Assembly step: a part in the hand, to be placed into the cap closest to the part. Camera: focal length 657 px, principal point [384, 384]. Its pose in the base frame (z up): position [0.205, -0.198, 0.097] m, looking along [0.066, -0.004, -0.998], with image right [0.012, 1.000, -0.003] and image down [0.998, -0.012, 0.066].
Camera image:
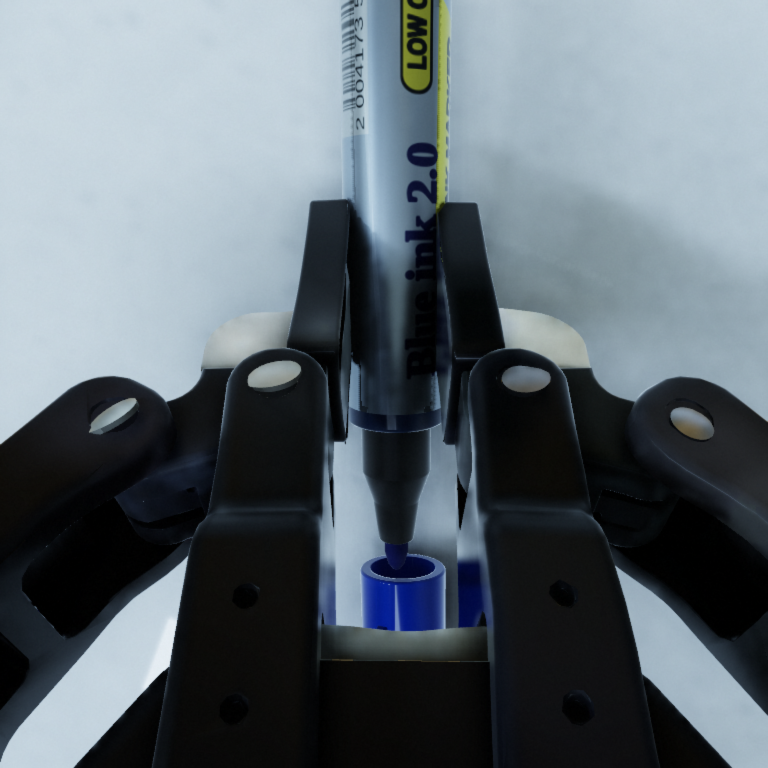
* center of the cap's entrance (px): [402, 567]
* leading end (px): [396, 569]
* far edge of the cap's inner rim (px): [402, 556]
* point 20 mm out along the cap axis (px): [401, 472]
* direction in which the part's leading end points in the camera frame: [0.01, 0.97, 0.23]
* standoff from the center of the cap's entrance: 2.3 mm
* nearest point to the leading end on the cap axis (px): [402, 556]
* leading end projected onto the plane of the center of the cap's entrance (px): [396, 580]

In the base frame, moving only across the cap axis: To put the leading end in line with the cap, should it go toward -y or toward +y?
+y

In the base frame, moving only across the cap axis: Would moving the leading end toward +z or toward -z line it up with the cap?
-z

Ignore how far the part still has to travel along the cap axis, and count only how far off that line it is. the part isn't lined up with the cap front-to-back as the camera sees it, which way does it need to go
back, away from the camera

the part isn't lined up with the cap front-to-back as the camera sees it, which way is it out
forward, toward the camera

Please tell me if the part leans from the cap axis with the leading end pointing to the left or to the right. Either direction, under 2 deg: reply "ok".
ok

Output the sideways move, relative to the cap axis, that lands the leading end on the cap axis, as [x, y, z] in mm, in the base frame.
[0.0, 1.4, -7.7]

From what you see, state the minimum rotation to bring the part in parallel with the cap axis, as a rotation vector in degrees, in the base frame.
[0, -10, 0]

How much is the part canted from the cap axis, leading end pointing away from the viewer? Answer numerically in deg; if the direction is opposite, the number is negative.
9.6

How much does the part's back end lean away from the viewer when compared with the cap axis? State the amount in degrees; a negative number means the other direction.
-9.6

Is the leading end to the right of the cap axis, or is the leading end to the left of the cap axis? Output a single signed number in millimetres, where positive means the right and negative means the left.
-1.3

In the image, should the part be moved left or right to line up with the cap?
Right

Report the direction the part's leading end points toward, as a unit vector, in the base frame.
[0.99, -0.01, -0.17]
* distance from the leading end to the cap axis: 7.8 mm
